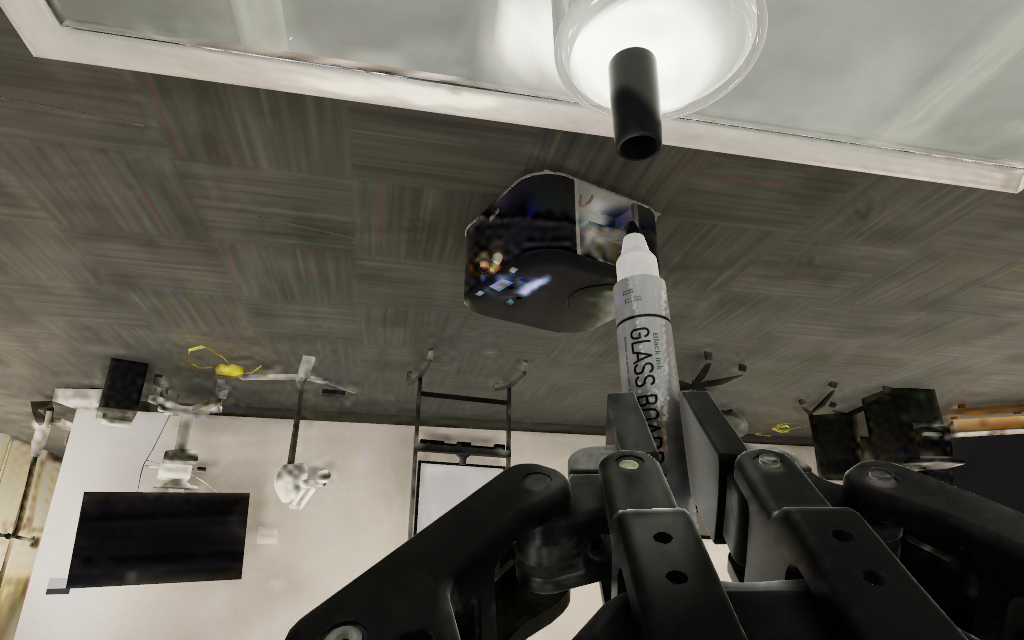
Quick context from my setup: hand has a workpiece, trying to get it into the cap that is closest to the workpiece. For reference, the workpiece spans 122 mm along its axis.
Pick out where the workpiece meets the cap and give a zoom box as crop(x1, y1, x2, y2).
crop(500, 60, 750, 310)
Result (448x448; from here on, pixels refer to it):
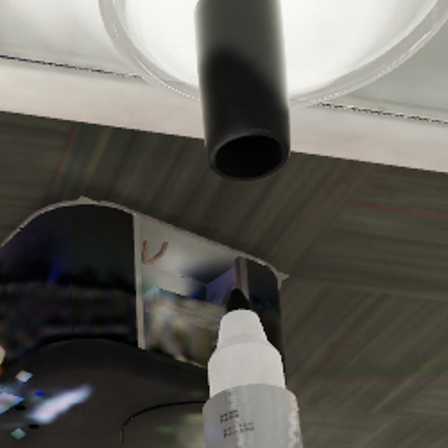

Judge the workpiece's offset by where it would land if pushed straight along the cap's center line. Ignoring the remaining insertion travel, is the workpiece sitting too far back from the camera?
No.

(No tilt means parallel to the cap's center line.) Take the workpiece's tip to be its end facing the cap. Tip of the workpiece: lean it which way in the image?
Right

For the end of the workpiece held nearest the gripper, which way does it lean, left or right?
right

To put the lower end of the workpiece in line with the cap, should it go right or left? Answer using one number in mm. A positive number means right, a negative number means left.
4.2

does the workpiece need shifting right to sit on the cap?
yes

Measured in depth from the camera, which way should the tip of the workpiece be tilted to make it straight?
Toward the camera

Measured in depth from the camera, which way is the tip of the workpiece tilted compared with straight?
Away from the camera
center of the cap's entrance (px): (248, 157)
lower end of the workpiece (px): (236, 290)
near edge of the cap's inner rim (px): (247, 135)
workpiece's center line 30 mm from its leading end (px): (252, 438)
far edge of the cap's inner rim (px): (250, 177)
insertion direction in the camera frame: [0.01, -0.93, 0.37]
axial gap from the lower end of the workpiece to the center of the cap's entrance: 34.6 mm
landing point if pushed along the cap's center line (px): (224, 131)
